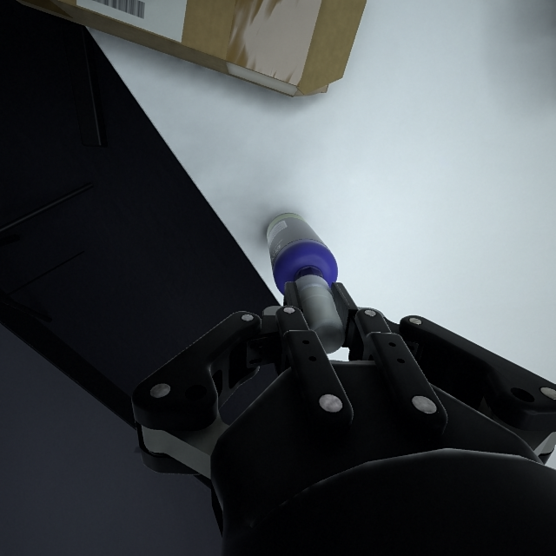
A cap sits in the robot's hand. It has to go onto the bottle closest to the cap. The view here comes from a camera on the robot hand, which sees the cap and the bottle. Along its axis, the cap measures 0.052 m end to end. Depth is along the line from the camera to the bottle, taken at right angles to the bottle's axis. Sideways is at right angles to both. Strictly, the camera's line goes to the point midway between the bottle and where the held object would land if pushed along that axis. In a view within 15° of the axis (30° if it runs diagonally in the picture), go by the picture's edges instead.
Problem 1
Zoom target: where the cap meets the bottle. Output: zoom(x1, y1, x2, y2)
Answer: zoom(260, 260, 370, 370)
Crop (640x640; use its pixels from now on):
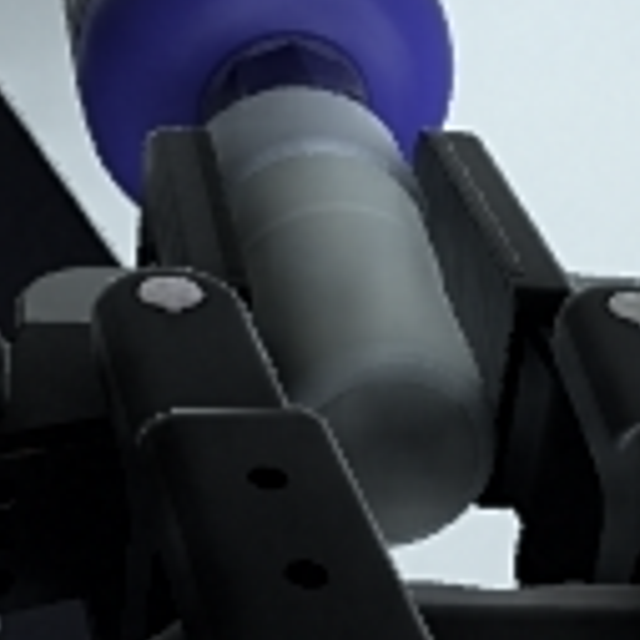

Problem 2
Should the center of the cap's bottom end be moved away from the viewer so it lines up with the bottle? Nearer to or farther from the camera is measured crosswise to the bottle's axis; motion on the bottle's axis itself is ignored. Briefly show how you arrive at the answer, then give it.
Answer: Leading end at [289, 193], bottle at [300, 151]
Gap along the axis ≈ 16.6 mm
Pushed straight on, it lands at [264, 133]
Its miss has a component of 31.3 px toward the viewer
Scale that way ≈ 7.68 px/mm
Offset = 31.3 / 7.68 = 4.1 mm
Answer: yes

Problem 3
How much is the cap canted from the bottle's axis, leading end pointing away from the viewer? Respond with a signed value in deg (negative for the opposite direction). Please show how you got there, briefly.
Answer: Leading end at [289, 193]
50 mm back along its center line: [382, 452]
If it were straight, that would be at [398, 459]
The difference has a component of 12.6 px toward the viewer
At about 10.32 px/mm, that's 12.6 / 10.32 = 1.2 mm
Its tail end leans asin(1.2 / 50) = 1° that way, so its leading end points away from the viewer
Answer: 1
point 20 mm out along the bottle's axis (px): [334, 227]
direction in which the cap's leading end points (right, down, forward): [-0.05, -0.37, 0.93]
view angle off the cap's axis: 26°
